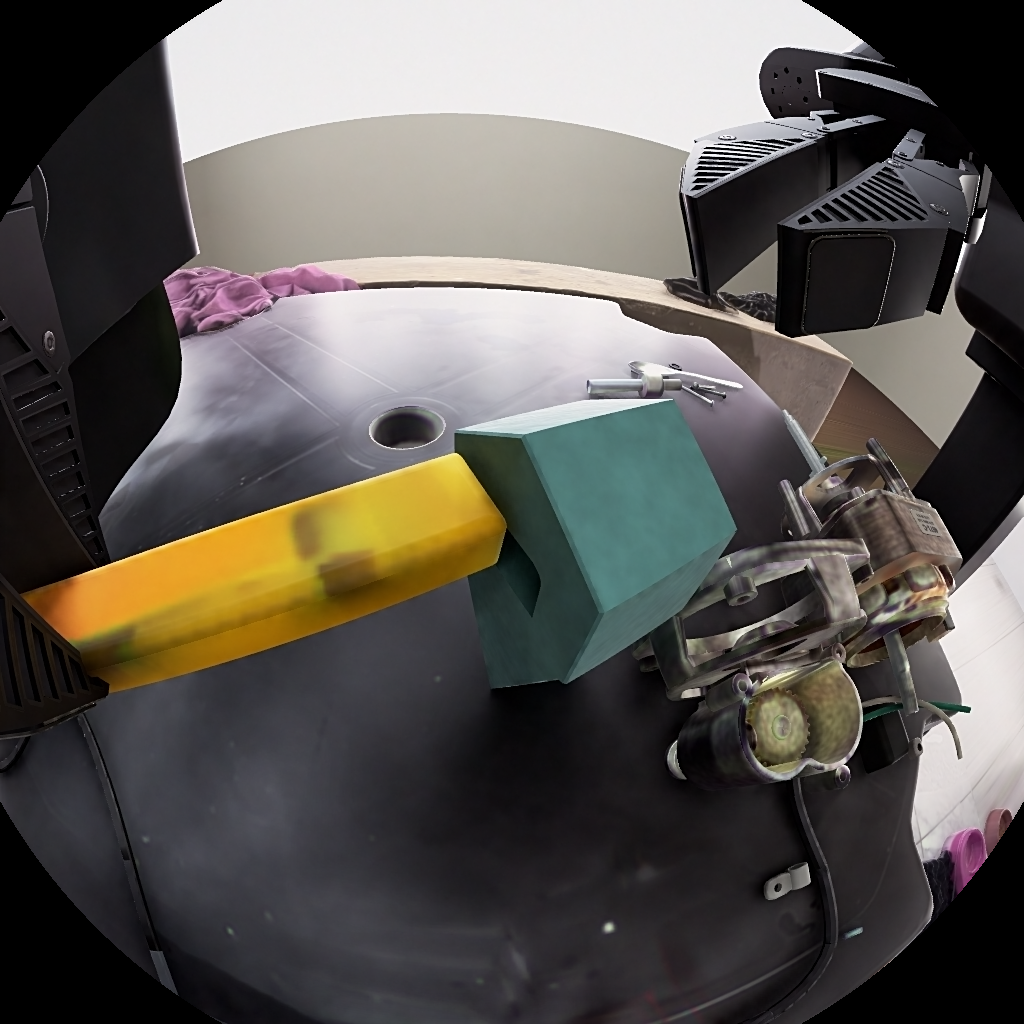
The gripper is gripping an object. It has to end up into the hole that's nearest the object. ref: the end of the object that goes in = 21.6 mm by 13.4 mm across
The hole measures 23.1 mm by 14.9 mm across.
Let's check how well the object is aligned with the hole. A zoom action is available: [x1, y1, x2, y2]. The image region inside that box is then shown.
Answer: [110, 170, 660, 720]
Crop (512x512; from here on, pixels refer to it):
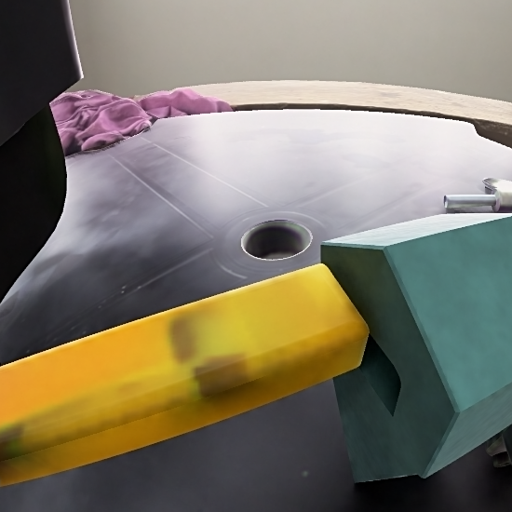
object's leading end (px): (346, 311)
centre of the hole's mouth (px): (369, 359)
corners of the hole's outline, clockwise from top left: (345, 301), (403, 377), (393, 417), (343, 345)
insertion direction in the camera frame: [0.86, -0.31, 0.41]
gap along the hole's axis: 1.7 mm
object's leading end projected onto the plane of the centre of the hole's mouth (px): (353, 308)
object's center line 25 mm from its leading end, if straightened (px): (232, 350)
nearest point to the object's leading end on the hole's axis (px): (362, 362)
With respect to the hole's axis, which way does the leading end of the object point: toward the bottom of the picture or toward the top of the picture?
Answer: down
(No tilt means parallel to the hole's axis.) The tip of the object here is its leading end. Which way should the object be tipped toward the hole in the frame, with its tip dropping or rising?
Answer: rising
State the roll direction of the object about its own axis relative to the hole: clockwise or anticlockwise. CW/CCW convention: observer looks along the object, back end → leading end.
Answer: clockwise
